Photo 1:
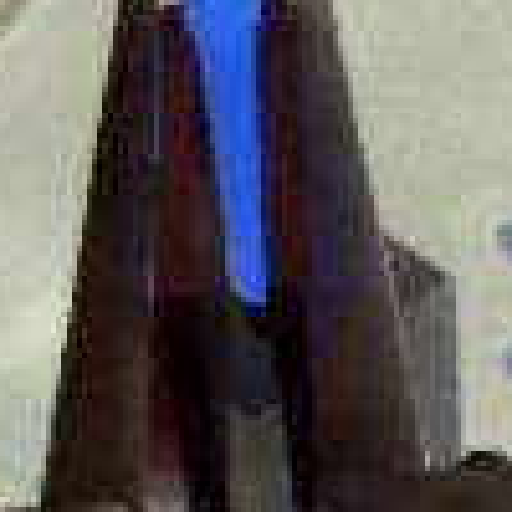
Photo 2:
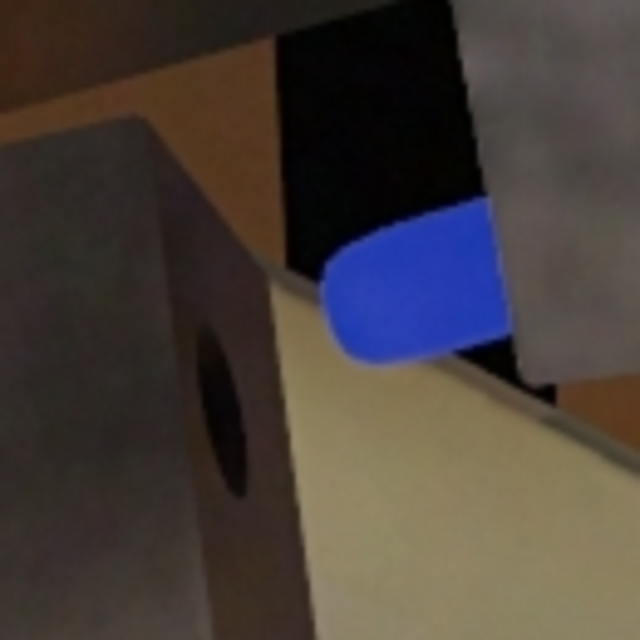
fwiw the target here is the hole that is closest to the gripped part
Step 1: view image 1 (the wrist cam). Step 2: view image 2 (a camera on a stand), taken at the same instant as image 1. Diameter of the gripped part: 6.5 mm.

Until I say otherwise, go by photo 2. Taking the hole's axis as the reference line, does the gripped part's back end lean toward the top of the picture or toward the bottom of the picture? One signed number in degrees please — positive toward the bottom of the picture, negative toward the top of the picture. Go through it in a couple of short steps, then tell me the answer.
Leading end at [331, 314]
10 mm back along its center line: [534, 255]
If it were straight, that would be at [538, 269]
The difference has a component of 14.4 px toward the top of the picture
At about 21.68 px/mm, that's 14.4 / 21.68 = 0.7 mm
Its back end leans asin(0.7 / 10) = 4° that way, so its leading end points toward the bottom of the picture
Answer: -4
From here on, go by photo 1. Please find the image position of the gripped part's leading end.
[263, 288]
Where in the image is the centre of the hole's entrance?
[288, 312]
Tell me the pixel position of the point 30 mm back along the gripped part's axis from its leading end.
[228, 51]
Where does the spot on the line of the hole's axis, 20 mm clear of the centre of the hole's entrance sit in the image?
[271, 155]
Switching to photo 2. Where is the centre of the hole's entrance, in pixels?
[222, 411]
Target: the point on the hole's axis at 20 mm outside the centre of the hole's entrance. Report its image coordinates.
[634, 321]
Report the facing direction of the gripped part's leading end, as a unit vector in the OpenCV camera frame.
[-0.93, 0.23, 0.27]
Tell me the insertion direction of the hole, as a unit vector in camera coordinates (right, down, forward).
[-0.95, 0.17, 0.25]
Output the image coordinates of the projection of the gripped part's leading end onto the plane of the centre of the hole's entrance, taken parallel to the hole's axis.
[209, 341]
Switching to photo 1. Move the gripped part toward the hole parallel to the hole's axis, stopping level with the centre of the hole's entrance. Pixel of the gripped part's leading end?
[268, 333]
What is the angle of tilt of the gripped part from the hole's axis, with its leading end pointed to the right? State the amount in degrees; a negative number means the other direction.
1
